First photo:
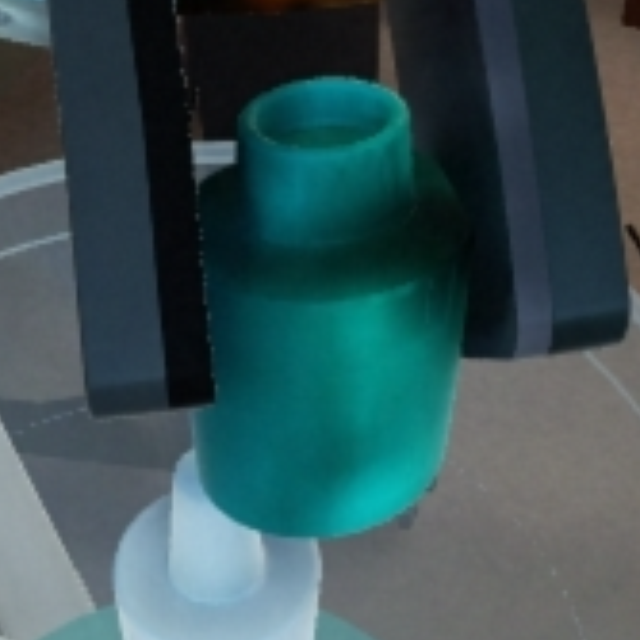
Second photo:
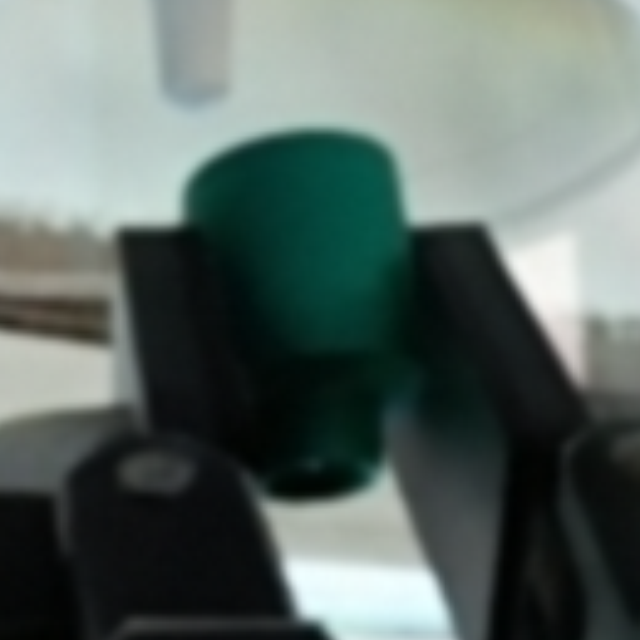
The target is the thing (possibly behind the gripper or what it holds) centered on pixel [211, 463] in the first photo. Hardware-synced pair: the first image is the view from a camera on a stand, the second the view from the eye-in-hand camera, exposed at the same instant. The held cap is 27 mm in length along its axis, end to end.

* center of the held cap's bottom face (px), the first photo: (321, 453)
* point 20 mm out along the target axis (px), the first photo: (198, 284)
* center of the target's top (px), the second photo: (196, 109)
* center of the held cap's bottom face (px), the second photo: (287, 177)
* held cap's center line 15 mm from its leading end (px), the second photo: (304, 341)
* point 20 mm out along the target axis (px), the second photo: (205, 347)
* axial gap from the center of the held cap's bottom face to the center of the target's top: 5 mm
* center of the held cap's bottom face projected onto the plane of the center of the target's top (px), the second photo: (285, 124)
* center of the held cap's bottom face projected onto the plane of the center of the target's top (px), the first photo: (319, 488)
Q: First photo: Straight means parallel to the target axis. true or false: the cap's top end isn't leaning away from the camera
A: false
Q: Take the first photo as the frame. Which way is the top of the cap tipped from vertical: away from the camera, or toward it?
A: away
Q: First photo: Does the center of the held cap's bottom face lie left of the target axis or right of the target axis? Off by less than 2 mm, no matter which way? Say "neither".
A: right
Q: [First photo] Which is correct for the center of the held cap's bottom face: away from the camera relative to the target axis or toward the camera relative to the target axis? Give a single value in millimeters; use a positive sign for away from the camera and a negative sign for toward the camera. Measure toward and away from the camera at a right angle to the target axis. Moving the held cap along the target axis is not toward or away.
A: -3
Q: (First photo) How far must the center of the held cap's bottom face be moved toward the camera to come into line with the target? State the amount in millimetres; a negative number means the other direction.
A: -3
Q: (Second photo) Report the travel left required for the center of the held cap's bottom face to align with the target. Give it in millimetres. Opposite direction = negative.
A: 7
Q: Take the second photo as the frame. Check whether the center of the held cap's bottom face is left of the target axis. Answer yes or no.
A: no
